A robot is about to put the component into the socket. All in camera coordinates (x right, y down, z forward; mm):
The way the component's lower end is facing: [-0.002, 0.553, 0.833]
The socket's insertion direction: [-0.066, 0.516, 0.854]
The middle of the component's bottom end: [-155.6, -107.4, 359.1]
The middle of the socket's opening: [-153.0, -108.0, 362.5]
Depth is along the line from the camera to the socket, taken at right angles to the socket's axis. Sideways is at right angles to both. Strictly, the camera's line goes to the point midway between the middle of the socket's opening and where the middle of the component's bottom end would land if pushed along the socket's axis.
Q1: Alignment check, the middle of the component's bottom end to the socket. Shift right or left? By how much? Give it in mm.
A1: right, 3.5 mm

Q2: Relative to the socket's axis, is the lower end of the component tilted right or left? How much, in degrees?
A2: right, 2°

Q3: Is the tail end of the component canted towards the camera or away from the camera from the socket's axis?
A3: away

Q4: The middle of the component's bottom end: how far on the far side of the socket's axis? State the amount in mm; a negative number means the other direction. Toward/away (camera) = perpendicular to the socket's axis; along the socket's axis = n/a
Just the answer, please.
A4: -0.8
